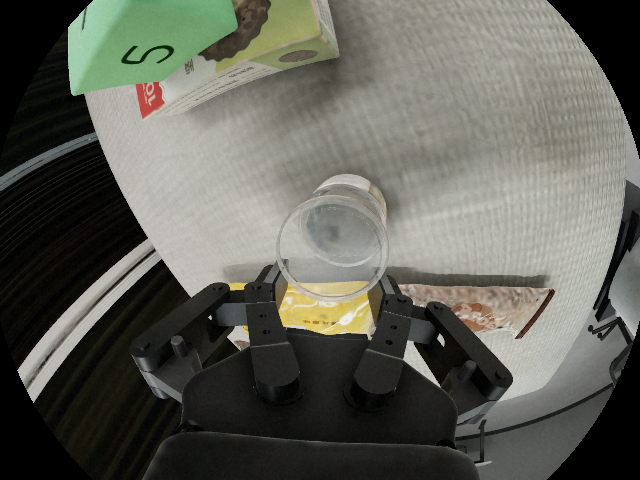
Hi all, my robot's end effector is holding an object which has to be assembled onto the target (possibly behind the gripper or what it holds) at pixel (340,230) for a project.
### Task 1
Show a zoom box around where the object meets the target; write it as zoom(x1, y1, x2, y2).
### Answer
zoom(220, 170, 420, 370)
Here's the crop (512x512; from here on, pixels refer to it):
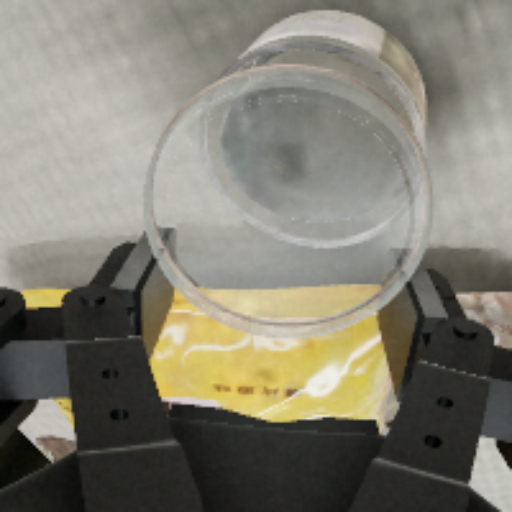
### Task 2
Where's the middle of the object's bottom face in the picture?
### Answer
(288, 206)
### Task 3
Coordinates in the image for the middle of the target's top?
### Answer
(308, 155)
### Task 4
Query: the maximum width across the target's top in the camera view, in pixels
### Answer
236 px
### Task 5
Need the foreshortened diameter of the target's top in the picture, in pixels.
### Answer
201 px
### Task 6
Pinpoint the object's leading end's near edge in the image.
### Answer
(337, 71)
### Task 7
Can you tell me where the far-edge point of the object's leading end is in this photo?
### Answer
(246, 318)
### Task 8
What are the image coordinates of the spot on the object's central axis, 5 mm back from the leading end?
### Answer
(287, 216)
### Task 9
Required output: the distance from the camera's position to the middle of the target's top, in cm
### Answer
14.6 cm
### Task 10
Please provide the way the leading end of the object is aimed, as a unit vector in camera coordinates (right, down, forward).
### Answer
[0.07, -0.36, 0.93]
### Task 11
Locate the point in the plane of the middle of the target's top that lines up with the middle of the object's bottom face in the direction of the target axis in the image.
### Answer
(308, 158)
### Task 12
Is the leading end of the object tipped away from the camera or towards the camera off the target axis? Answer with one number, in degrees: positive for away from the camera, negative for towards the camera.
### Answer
15
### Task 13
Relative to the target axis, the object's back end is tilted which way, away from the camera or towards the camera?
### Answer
towards
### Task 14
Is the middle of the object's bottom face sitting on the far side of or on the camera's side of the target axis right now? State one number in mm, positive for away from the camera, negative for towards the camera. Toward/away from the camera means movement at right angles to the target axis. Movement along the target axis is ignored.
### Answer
0.8
